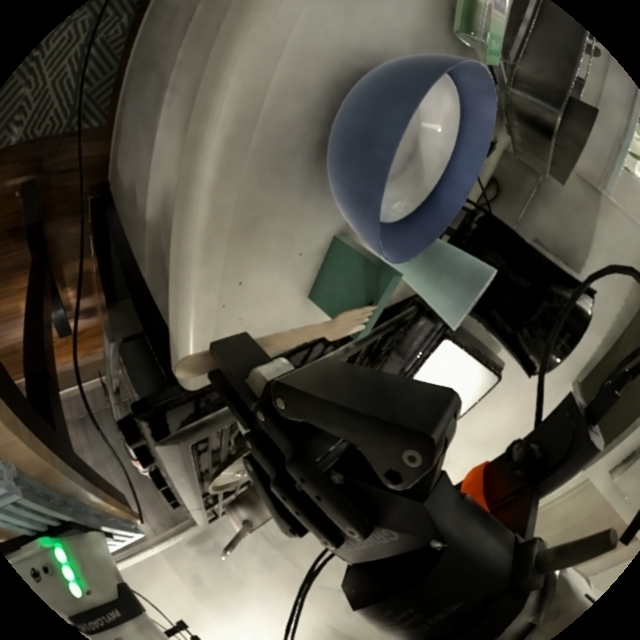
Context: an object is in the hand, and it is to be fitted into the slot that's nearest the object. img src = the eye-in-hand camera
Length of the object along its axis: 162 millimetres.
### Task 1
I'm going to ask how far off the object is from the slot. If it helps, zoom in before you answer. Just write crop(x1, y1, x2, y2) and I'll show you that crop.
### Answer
crop(270, 250, 400, 380)
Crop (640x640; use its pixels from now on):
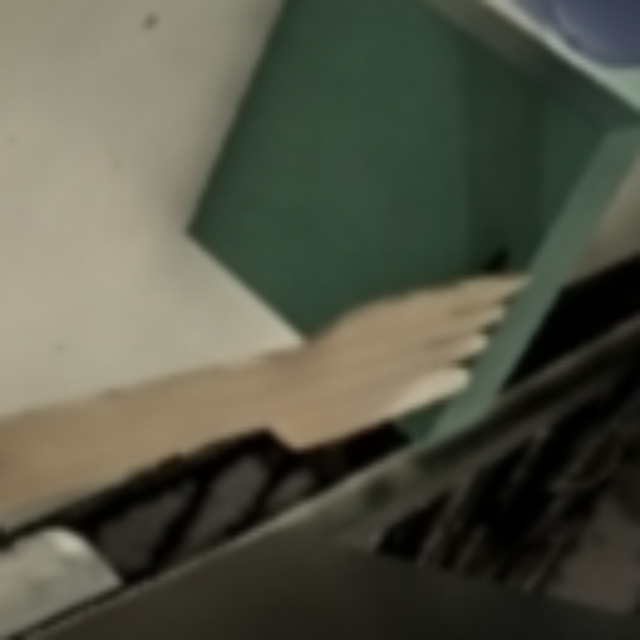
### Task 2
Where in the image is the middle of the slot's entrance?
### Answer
(467, 309)
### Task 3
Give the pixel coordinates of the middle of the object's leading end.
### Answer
(493, 327)
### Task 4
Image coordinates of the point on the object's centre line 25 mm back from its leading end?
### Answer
(406, 352)
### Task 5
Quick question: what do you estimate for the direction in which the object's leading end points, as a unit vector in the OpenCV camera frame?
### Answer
[0.69, -0.17, 0.70]
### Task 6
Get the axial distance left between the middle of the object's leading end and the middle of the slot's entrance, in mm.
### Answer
1.8
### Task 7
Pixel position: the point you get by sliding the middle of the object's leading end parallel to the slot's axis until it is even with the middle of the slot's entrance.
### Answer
(498, 325)
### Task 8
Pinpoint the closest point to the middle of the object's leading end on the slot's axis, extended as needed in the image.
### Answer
(461, 311)
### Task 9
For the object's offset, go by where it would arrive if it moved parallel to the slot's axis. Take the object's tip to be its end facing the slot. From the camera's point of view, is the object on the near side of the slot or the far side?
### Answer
The near side.
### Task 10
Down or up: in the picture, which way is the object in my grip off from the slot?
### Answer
down
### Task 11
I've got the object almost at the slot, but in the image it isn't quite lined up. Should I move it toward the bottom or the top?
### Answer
top
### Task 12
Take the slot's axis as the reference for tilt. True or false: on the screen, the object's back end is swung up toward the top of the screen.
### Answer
True
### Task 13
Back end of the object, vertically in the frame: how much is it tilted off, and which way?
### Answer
4°, up
